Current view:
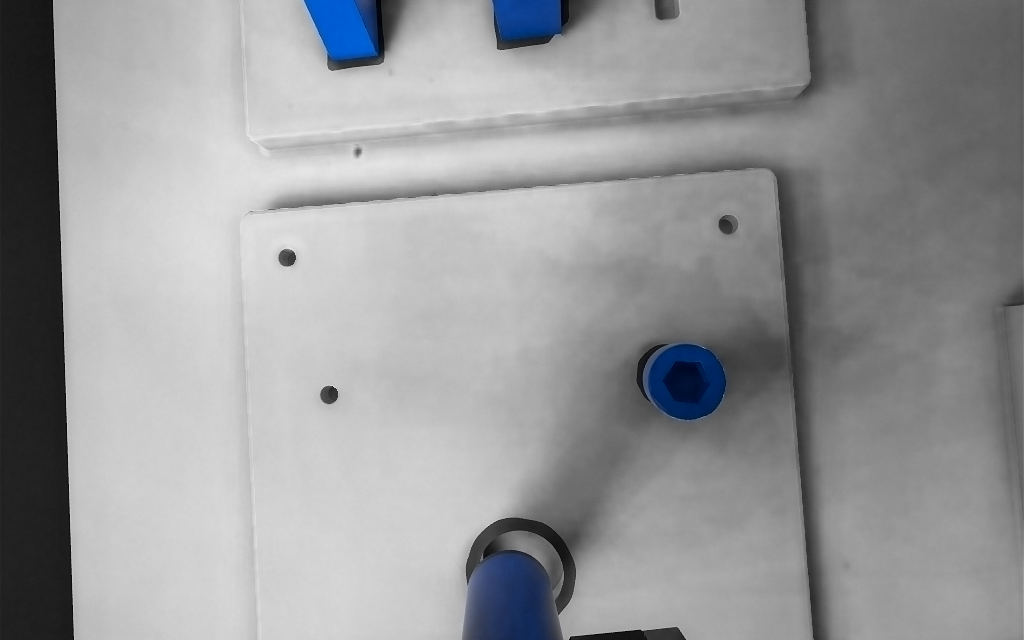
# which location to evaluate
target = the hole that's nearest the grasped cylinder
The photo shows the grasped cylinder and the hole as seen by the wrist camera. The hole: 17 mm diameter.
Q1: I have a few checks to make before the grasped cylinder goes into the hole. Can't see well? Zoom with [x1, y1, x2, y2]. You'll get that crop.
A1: [450, 470, 620, 640]
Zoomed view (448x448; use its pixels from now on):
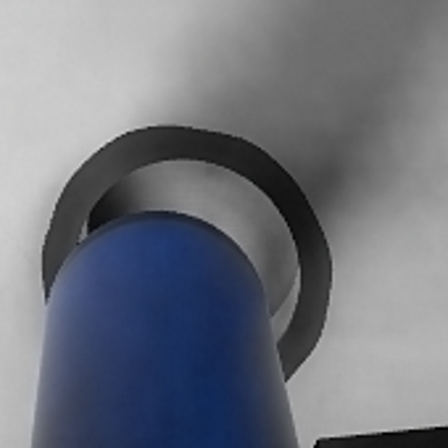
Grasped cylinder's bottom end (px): (156, 320)
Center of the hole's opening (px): (186, 274)
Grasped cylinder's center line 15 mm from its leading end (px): (162, 421)
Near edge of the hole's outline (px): (211, 162)
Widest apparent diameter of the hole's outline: 232 px
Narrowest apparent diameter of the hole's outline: 222 px
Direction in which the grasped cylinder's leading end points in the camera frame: [-0.03, 0.03, 1.00]
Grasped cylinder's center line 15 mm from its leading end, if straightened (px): (132, 420)
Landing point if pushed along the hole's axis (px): (166, 279)
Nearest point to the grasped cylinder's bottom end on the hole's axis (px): (177, 314)

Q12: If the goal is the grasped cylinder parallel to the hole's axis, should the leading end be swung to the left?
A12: No

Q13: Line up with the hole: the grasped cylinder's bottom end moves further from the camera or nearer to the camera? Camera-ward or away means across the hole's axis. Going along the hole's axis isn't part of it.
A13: Nearer

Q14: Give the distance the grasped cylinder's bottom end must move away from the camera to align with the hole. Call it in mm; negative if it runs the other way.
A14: -0.8
